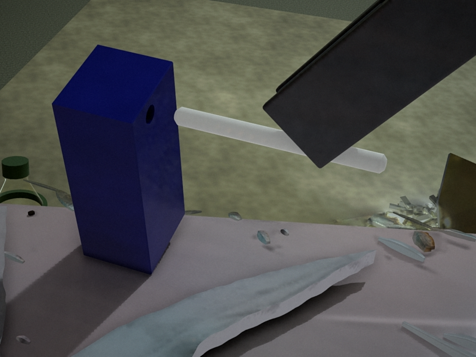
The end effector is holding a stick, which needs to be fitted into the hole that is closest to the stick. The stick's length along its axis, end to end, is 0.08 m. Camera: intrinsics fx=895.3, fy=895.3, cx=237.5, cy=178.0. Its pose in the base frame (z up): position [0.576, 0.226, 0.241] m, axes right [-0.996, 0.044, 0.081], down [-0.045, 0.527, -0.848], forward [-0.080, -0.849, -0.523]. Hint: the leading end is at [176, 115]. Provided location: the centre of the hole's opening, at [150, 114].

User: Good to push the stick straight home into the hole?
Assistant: No. Move the stick 2.1 mm toward the bottom of the picture and 0.7 mm away from the viewer. Then guide it straight in.
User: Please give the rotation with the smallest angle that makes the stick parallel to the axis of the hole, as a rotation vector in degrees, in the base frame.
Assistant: [0, -1, 0]
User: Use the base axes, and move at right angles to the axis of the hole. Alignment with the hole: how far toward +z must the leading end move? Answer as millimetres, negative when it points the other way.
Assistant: -2.2
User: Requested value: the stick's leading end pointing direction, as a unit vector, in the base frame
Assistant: [0.92, -0.38, -0.01]
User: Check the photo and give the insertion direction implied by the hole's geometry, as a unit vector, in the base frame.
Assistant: [0.93, -0.38, 0.00]
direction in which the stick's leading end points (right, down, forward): [-0.94, -0.24, 0.26]
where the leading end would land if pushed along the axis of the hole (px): [150, 108]
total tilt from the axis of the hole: 1°
